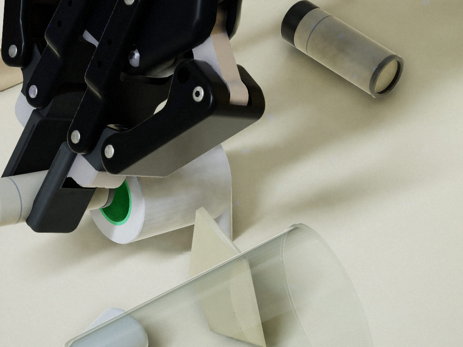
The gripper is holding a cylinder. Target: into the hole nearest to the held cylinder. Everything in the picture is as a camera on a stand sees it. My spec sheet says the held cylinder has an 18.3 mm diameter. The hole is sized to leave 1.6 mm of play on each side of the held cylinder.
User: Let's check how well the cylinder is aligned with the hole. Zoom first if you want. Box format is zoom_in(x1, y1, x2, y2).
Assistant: zoom_in(10, 60, 240, 290)
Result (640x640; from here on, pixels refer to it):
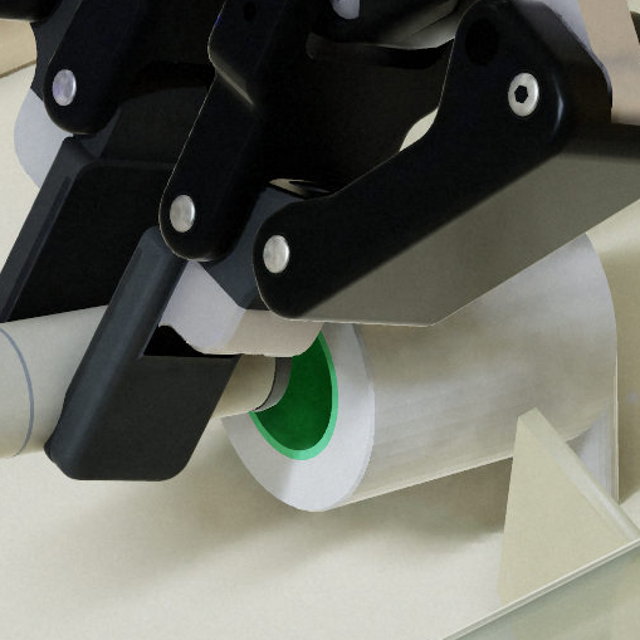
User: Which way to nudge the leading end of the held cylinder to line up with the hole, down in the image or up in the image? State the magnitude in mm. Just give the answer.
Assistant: down, 5.2 mm
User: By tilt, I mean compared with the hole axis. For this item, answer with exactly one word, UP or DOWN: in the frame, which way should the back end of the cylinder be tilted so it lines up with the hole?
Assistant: DOWN
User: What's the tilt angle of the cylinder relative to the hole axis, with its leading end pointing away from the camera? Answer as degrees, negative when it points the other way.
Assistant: -1
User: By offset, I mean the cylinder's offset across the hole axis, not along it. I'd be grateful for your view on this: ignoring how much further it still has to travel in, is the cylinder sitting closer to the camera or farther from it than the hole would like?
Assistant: closer
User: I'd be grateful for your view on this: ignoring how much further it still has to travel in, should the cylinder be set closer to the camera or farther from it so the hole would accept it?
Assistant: farther
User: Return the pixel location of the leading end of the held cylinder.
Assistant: [256, 344]
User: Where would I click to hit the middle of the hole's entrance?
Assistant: [285, 375]
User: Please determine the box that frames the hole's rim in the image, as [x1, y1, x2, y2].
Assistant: [240, 300, 332, 450]
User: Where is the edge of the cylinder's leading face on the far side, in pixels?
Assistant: [222, 354]
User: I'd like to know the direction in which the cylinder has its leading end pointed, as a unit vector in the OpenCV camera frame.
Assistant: [0.79, -0.15, 0.60]
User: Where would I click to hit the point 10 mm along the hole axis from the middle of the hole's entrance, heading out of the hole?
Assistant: [227, 390]
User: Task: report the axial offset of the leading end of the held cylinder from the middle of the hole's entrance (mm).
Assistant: 4.3 mm
